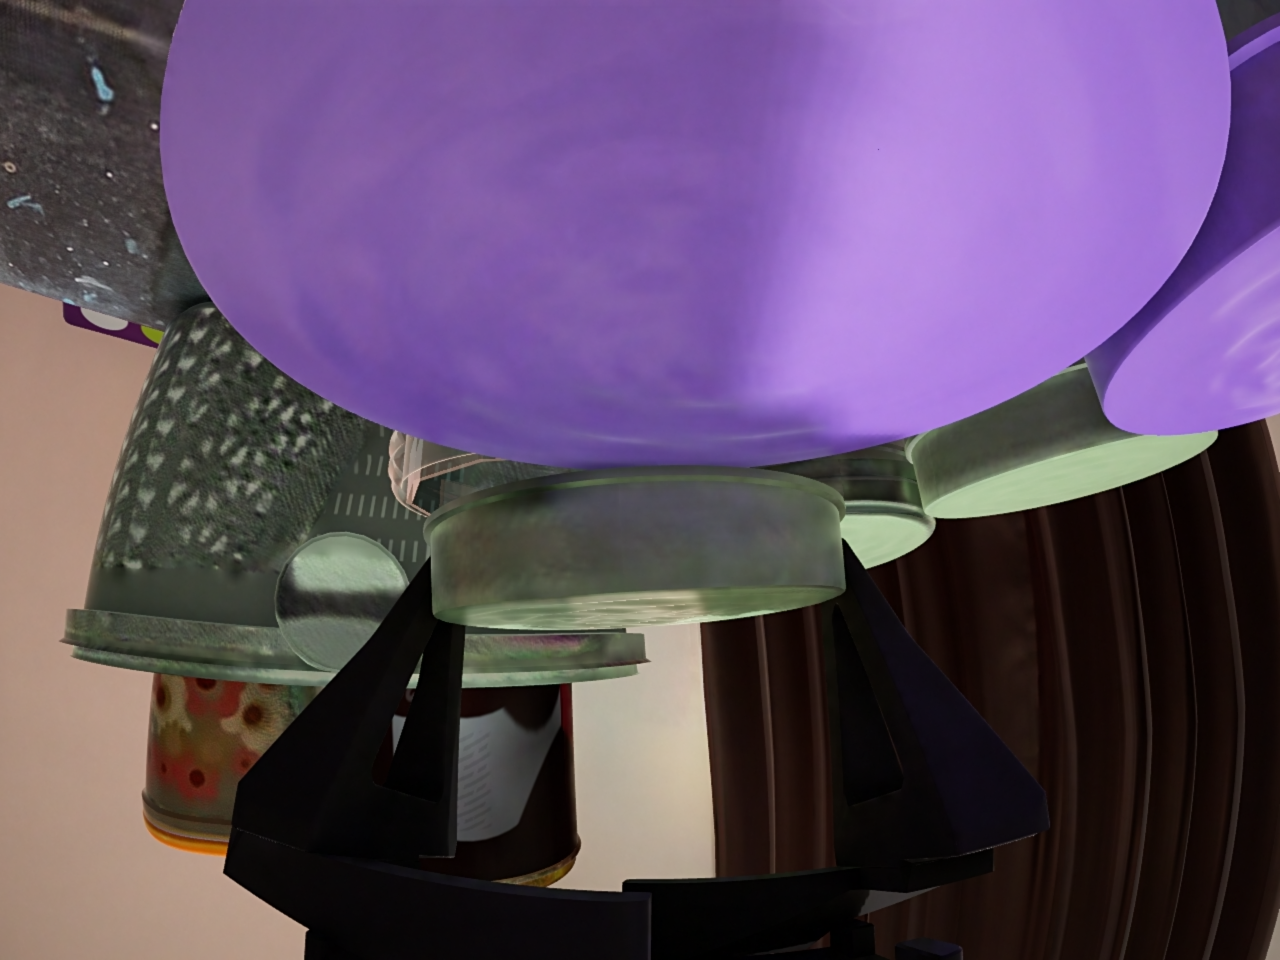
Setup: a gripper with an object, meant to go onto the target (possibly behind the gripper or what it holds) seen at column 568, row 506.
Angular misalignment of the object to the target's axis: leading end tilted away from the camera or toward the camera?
away
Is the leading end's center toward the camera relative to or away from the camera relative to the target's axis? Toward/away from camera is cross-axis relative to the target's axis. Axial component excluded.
toward
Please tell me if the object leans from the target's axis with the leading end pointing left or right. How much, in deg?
left, 1°
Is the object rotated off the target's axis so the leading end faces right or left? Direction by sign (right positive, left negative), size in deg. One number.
-1
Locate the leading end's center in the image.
x=635, y=535
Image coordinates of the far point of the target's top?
x=576, y=538
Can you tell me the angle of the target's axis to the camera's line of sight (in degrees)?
76°
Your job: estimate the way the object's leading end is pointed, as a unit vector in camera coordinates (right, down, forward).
[-0.06, -0.95, 0.31]
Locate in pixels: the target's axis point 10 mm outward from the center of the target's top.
x=569, y=545
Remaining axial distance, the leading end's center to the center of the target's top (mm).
9.3 mm
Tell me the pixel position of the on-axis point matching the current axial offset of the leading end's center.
x=569, y=543
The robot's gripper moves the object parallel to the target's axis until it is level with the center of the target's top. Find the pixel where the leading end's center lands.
x=634, y=497
